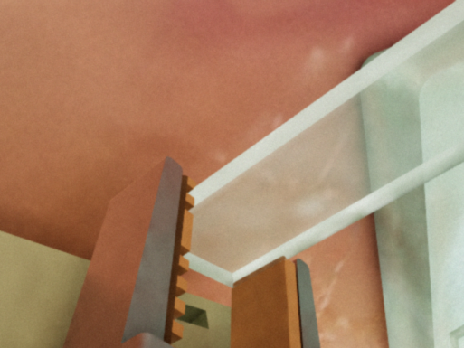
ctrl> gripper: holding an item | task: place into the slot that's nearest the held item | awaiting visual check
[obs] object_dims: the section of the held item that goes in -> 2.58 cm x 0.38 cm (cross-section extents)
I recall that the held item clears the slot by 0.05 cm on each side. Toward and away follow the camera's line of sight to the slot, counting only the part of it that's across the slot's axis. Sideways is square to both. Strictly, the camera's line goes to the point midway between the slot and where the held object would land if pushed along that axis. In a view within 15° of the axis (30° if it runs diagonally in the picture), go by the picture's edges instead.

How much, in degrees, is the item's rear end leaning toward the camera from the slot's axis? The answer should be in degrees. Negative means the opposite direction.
-1
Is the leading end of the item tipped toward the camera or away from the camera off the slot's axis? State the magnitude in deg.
toward, 1°
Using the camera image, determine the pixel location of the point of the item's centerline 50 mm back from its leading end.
(420, 113)
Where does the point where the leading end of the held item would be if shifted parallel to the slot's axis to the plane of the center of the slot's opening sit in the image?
(146, 300)
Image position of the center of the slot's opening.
(157, 304)
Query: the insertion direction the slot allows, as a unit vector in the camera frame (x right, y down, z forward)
[-0.57, 0.60, 0.56]
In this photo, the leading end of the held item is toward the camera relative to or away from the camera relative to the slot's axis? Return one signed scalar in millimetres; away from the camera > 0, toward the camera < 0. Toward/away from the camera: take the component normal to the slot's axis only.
-1.7
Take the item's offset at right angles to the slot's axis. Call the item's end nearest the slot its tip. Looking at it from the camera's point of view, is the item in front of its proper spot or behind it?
front
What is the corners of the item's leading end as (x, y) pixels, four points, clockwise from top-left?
(138, 227), (232, 273), (234, 289), (138, 244)
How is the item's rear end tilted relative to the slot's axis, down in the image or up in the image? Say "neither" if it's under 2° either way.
down
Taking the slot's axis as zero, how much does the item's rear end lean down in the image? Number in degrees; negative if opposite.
9
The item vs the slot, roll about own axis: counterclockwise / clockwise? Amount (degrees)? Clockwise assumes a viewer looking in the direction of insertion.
counterclockwise, 1°
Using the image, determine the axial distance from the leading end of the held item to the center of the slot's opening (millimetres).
15.2 mm
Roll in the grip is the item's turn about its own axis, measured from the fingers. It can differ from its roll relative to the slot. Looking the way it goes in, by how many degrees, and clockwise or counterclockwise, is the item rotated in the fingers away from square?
It's rotated 11° counterclockwise away from square.
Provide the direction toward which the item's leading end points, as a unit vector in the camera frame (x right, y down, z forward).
[-0.68, 0.48, 0.56]
